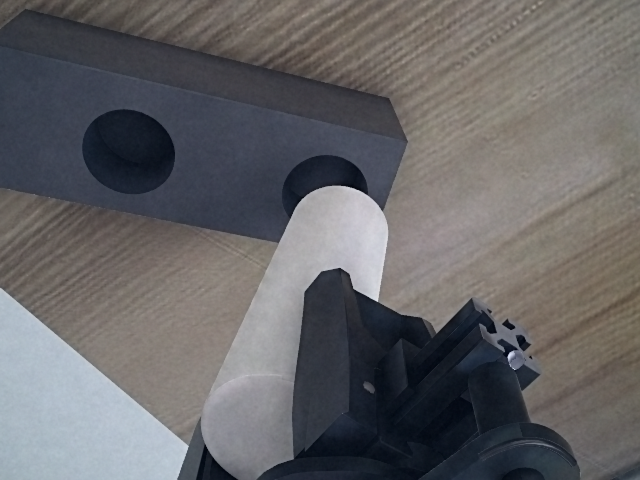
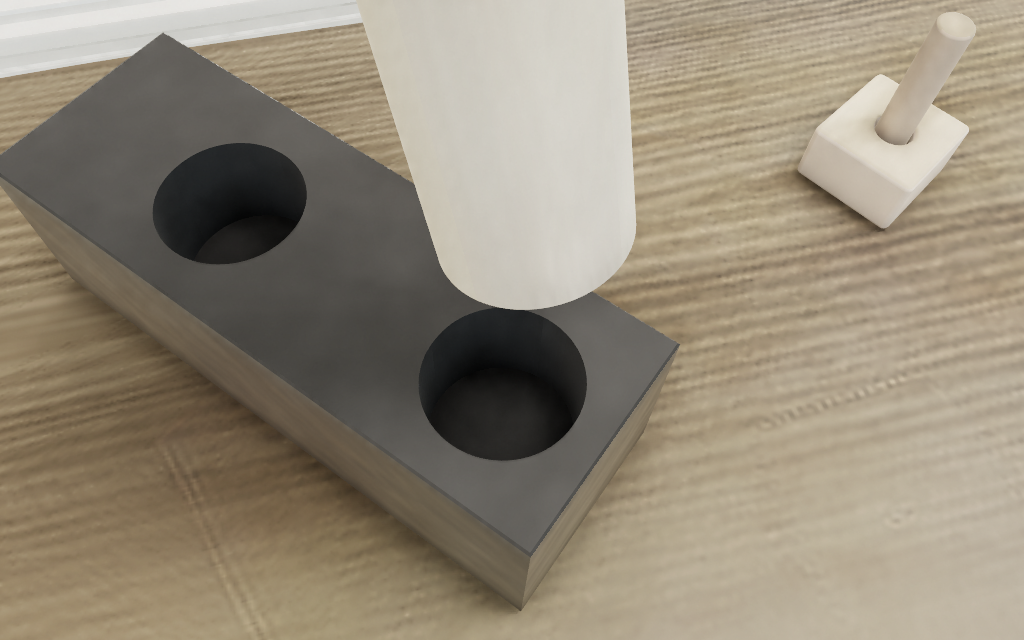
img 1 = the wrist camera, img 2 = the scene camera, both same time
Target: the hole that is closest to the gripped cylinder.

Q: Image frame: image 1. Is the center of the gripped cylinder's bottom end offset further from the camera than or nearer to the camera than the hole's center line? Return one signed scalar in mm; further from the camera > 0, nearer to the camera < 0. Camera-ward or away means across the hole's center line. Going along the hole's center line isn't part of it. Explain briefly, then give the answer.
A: Image 1: leading end at (339,230), hole at (324,195)
Image 2: leading end at (535,231), hole at (502,380)
Let g be the gap along the axis, d the offset away from image 1's camera, and s the offset to the right in image 1
s ≈ 2.7 mm
In image 1 it looks 11.2 mm out along the axis: 0.46 g + 0.89 d - 0.01 s = 11.2
In image 2 it looks 22.0 mm out along the axis: 0.43 g - 0.89 d - 0.15 s = 22.0
Solving: g = 37.8 mm, d = -6.9 mm
Answer: -6.9

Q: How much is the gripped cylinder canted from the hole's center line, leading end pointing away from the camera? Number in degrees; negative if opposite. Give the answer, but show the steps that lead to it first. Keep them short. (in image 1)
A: Leading end at (339,230)
50 mm back along its center line: (310,323)
If it were straight, that would be at (357,335)
The difference has a component of 15.9 px nearer to the camera
At about 3.32 px/mm, that's 15.9 / 3.32 = 4.8 mm
Its tail end leans asin(4.8 / 50) = 6° that way, so its leading end points further from the camera
Answer: 6

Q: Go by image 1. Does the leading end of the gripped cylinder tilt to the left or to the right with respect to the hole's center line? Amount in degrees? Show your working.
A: Leading end at (339,230)
50 mm back along its center line: (310,323)
If it were straight, that would be at (357,335)
The difference has a component of 43.8 px to the left
At about 4.19 px/mm, that's 43.8 / 4.19 = 10.5 mm
Its tail end leans asin(10.5 / 50) = 12° that way, so its leading end points to the right
Answer: Right, 12°
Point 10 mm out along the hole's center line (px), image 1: (327,208)
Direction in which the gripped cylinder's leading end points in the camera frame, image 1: [0.16, -0.45, 0.88]
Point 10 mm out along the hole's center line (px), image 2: (504,354)
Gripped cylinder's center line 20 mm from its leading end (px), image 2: (513,124)
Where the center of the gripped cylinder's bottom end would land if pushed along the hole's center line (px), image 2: (524,350)
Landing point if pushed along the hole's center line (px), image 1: (329,176)
